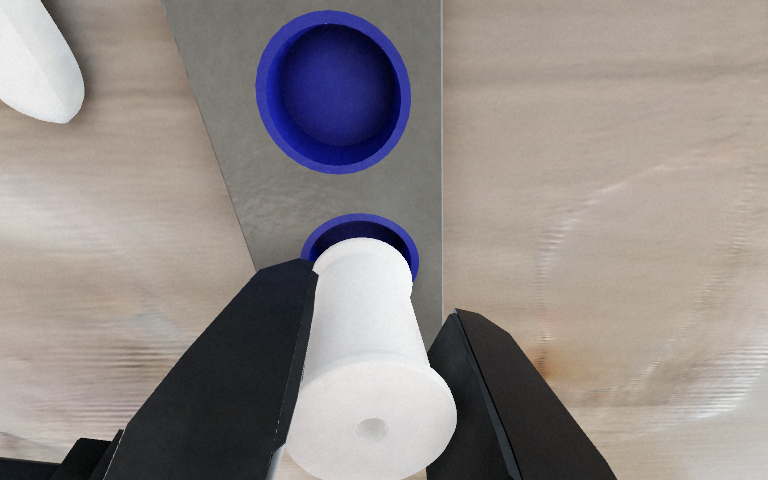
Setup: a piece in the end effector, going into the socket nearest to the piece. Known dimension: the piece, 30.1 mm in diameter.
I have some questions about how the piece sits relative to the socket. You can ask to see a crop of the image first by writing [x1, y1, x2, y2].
[160, 130, 510, 480]
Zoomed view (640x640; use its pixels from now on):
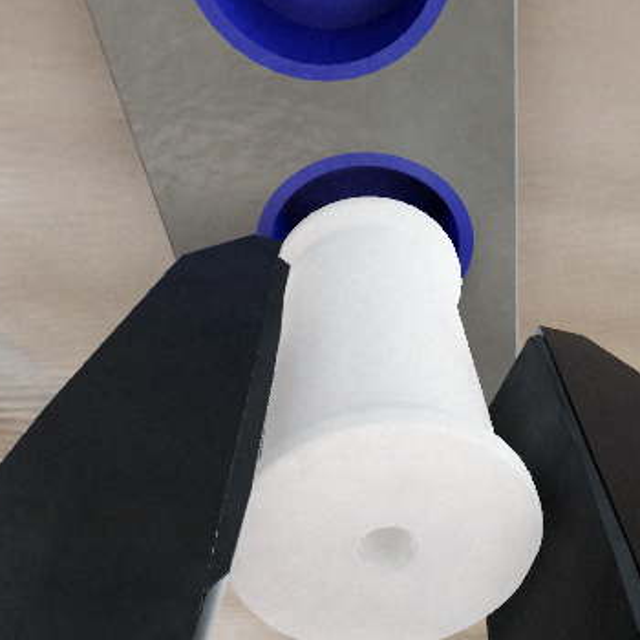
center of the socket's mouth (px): x=366, y=248
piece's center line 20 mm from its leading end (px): x=372, y=357
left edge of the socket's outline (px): x=271, y=248
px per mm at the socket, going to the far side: 5.0
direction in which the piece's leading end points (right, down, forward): [-0.10, -0.40, 0.91]
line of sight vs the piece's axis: 31°
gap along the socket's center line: 0.35 cm
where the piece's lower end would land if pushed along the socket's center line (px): x=367, y=268
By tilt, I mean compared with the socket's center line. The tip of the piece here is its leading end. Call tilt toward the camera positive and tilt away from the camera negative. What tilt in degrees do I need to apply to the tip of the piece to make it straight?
+8°
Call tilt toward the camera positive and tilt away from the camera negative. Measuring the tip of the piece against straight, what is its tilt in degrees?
-8°
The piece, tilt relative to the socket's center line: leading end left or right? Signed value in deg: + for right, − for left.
-2
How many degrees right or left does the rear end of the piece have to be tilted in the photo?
2° left.
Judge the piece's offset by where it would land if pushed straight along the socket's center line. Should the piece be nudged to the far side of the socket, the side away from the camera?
No
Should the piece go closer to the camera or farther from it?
Closer
